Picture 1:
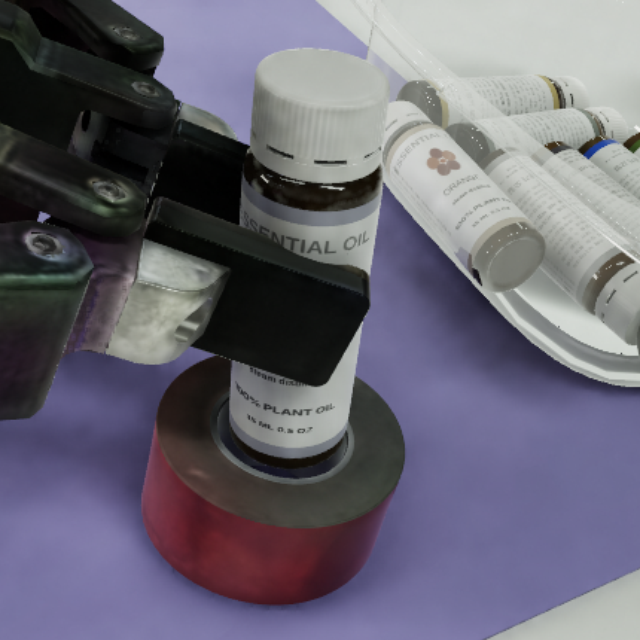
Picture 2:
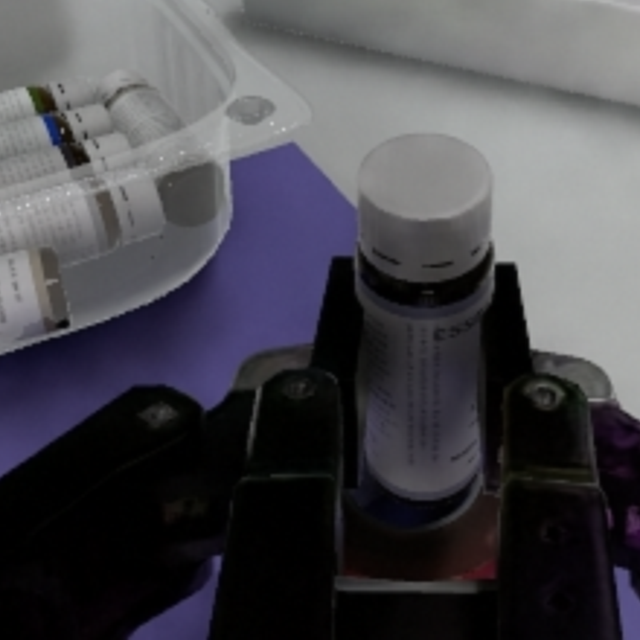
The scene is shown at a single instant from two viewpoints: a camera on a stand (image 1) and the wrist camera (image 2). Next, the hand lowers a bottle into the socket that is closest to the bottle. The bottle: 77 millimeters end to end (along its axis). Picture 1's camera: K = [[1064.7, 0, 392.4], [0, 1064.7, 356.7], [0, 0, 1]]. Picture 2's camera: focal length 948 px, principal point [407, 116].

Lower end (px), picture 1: [287, 431]
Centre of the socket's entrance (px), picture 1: [282, 430]
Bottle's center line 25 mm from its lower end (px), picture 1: [297, 333]
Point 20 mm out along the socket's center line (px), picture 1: [301, 356]
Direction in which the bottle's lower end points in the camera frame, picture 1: [-0.14, 0.77, 0.62]
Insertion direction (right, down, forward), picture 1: [-0.25, 0.75, 0.61]
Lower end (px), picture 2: [423, 458]
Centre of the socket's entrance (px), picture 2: [412, 467]
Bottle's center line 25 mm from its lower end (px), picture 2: [424, 381]
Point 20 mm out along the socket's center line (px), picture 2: [412, 398]
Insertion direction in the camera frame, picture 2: [0.00, 0.86, 0.51]
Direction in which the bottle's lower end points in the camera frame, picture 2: [0.01, 0.80, 0.61]
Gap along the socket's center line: 2 mm
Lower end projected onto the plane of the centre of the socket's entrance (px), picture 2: [423, 465]
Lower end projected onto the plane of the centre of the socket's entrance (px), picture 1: [285, 438]

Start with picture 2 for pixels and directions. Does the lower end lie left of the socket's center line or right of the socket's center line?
Right

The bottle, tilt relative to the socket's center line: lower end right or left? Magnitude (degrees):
0 degrees

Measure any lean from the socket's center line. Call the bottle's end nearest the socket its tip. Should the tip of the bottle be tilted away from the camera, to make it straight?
No

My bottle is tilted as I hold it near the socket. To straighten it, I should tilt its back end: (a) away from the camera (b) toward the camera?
a
